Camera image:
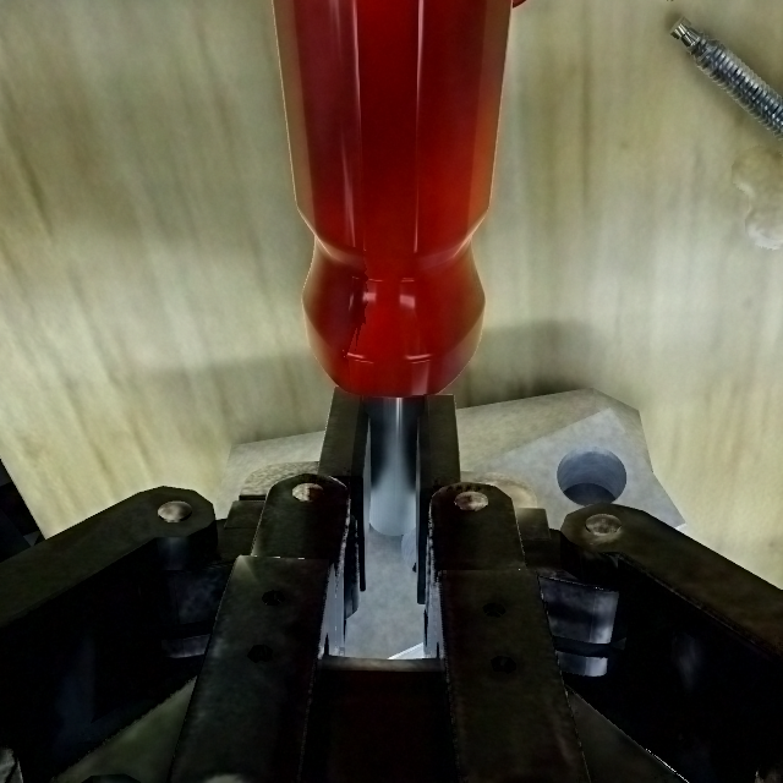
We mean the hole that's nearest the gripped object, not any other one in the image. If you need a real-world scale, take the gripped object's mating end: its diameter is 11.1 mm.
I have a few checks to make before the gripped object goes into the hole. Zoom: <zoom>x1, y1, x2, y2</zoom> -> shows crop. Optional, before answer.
<zoom>200, 350, 460, 610</zoom>
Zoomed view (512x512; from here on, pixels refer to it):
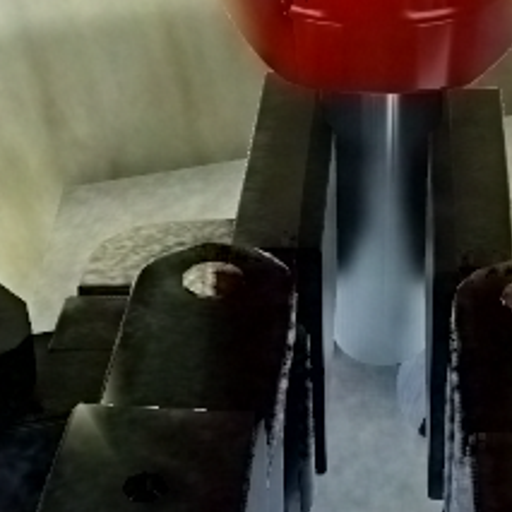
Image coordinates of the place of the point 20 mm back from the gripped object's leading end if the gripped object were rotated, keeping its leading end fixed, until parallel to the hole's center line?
[355, 238]
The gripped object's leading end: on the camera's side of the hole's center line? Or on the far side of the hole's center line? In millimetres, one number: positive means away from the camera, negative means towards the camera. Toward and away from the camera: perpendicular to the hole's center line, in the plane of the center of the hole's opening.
7.8
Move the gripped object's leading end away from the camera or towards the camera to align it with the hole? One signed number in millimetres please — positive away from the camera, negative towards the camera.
-7.8
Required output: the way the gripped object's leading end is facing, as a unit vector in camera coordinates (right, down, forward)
[0.00, 0.67, 0.74]
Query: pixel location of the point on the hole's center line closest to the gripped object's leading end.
[462, 373]
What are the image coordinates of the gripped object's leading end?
[382, 324]
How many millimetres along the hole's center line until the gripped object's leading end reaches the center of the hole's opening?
2.6 mm
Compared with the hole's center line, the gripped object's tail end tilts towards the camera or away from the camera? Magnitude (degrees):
7.9° away
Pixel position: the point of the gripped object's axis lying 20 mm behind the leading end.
[382, 207]
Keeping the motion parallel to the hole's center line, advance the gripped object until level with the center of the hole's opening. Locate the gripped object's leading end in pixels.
[386, 334]
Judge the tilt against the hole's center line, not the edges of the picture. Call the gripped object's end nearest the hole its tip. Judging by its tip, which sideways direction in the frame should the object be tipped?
Right
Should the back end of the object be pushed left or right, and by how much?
Left, 9.5°
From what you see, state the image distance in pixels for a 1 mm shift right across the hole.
9.6
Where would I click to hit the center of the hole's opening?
[464, 383]
